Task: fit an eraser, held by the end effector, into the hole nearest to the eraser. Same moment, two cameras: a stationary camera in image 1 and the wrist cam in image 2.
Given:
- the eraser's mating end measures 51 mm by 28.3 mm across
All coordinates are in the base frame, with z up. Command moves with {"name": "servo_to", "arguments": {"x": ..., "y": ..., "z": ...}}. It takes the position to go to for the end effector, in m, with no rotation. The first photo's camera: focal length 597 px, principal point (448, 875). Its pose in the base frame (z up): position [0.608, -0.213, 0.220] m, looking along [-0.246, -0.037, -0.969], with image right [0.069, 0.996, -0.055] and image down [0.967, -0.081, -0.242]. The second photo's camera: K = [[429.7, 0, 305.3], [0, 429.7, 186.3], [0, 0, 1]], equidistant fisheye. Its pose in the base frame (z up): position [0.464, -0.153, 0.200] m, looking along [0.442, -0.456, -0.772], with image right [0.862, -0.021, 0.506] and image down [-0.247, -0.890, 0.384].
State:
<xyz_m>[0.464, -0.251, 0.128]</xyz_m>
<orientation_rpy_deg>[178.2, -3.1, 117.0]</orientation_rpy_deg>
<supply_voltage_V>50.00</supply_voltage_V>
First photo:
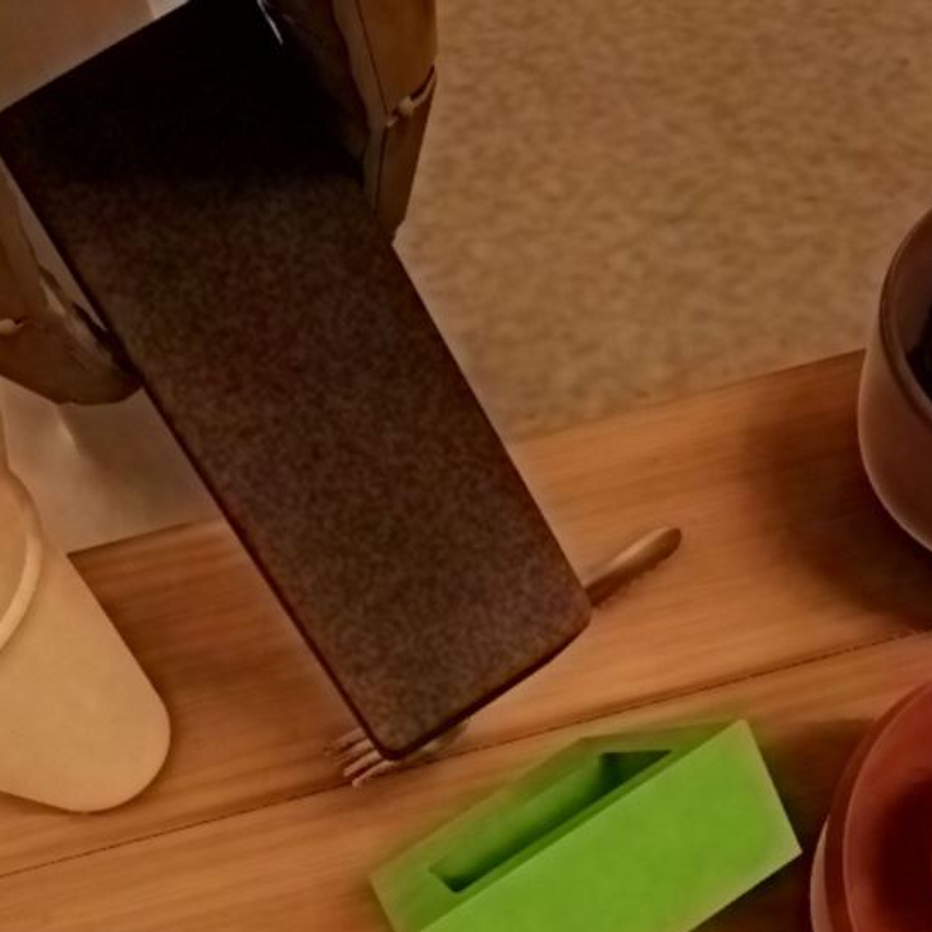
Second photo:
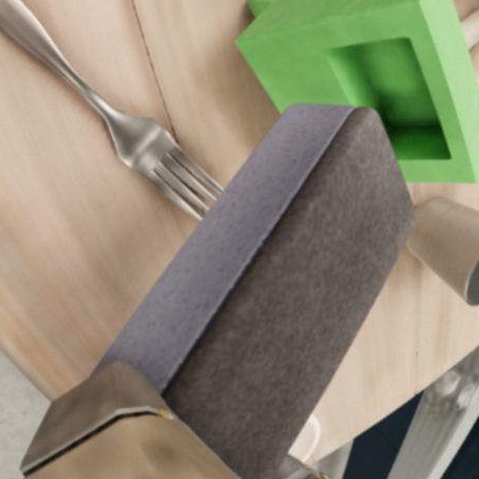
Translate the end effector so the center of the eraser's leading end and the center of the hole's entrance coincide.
{"name": "servo_to", "arguments": {"x": 0.486, "y": -0.240, "z": 0.116}}
